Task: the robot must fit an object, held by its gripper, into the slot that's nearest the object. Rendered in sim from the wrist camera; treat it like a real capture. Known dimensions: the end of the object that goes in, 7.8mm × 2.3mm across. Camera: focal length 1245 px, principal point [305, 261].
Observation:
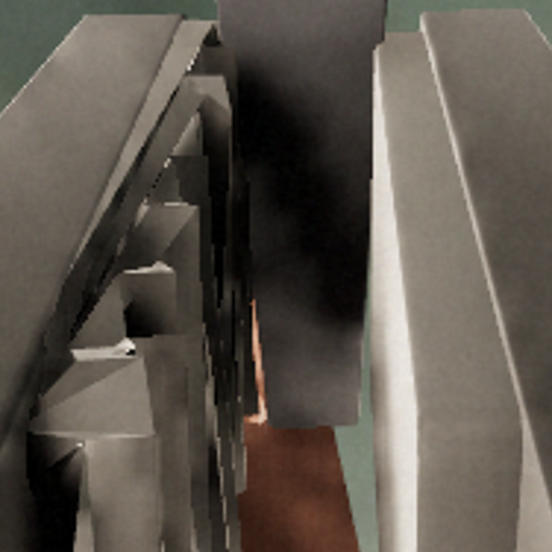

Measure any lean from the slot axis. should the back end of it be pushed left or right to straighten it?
right
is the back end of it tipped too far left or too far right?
left
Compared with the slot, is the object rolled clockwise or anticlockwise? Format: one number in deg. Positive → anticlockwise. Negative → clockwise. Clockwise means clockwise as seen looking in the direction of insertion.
-4
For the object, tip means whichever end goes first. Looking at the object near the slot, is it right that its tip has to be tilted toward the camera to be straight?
Yes
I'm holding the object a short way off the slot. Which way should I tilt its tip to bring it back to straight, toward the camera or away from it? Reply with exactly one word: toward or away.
toward
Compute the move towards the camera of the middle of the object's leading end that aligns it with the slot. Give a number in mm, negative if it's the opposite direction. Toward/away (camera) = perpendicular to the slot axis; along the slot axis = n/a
-1.0
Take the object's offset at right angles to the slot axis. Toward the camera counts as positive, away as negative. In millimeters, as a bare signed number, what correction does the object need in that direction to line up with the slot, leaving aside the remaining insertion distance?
-1.0
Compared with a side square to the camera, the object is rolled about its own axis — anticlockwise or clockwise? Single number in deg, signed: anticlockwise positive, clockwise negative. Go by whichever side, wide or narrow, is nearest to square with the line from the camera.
0
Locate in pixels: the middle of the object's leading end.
[313, 416]
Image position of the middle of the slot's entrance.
[203, 400]
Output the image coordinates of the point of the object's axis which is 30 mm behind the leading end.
[306, 84]
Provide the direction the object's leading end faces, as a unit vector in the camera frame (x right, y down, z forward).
[0.02, 0.77, 0.64]
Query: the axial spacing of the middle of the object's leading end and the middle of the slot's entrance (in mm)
1.5 mm
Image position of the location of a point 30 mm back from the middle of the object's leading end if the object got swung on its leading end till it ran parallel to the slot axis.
[408, 45]
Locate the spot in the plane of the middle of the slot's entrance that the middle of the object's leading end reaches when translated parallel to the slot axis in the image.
[309, 432]
